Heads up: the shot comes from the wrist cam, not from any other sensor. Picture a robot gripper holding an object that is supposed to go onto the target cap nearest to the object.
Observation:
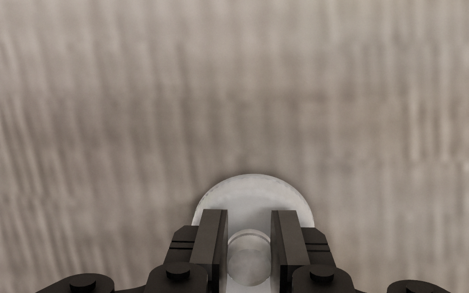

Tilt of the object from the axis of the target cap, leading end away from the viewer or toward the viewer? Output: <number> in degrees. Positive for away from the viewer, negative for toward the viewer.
2
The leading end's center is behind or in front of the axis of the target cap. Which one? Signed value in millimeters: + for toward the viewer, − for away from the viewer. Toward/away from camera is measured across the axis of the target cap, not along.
0
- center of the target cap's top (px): (251,248)
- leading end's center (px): (249,250)
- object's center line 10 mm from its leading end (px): (249,267)
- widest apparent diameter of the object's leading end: 48 px
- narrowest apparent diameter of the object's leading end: 42 px
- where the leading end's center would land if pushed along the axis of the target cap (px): (249,248)
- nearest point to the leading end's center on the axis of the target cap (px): (251,250)
